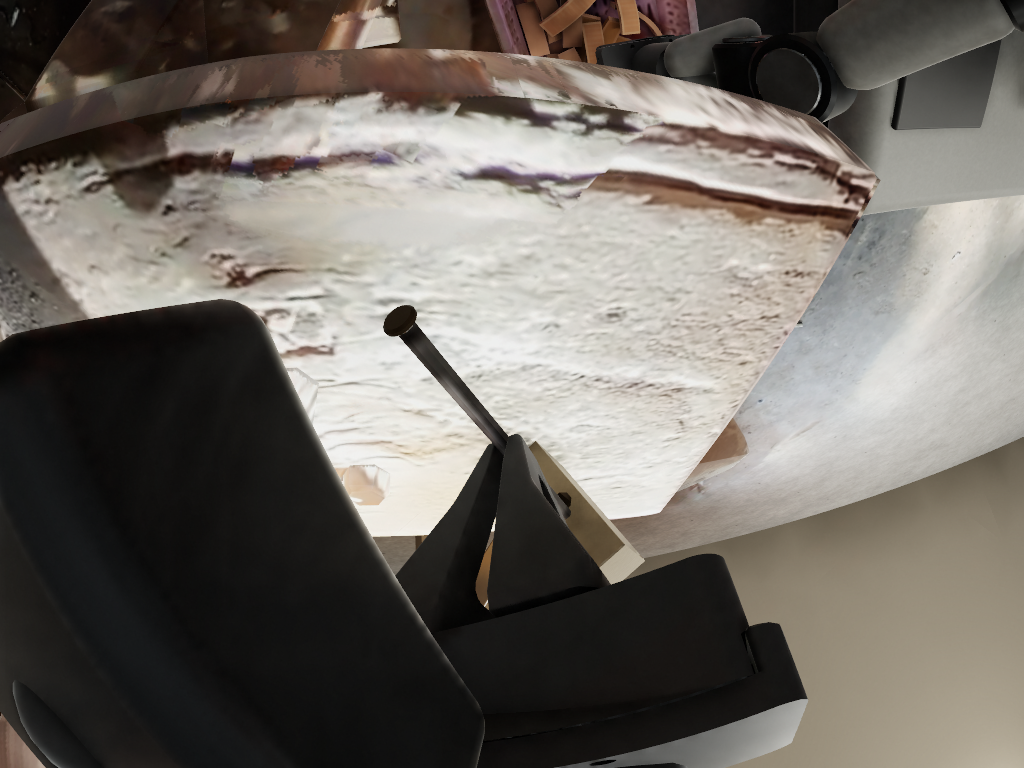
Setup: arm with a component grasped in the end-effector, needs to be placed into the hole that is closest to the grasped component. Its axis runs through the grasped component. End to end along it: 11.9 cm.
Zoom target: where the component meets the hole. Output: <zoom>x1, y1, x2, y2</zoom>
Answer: <zoom>510, 470, 610, 570</zoom>
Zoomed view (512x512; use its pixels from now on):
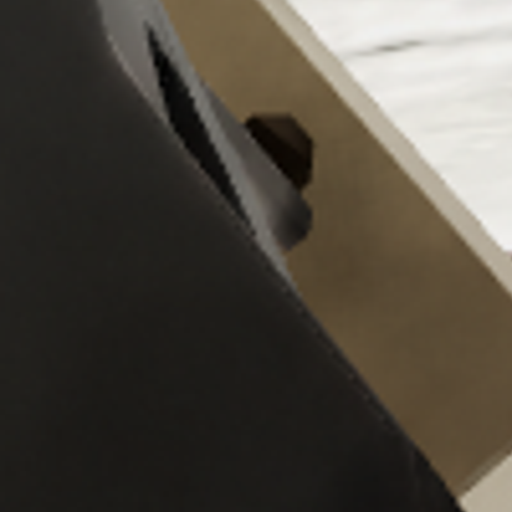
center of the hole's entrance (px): (265, 163)
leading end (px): (283, 224)
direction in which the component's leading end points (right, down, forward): [0.40, 0.56, 0.72]
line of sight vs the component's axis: 28 degrees
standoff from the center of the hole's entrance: 4.2 mm
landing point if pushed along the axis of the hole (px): (302, 238)

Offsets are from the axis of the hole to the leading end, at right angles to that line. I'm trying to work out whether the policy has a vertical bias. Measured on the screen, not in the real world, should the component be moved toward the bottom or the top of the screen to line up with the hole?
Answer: Top

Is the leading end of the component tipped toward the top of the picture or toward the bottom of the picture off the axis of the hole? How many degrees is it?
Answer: down, 4 degrees

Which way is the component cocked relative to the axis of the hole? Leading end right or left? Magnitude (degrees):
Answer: left, 4 degrees
